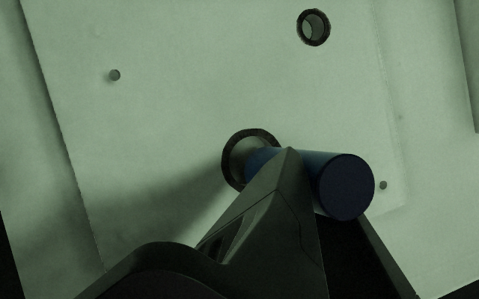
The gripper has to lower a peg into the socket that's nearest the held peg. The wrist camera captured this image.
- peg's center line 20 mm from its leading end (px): [293, 176]

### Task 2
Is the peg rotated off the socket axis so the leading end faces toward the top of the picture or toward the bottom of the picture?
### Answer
down
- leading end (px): [266, 170]
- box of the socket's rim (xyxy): [228, 135, 277, 187]
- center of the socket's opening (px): [253, 161]
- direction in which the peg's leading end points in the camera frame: [-0.33, -0.04, 0.94]
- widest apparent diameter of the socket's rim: 52 px
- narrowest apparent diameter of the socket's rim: 48 px
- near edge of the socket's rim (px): [229, 154]
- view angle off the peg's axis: 23°
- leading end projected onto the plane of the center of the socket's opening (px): [264, 169]

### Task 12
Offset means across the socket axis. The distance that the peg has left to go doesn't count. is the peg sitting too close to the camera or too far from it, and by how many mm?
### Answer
too far from the camera, 4.5 mm
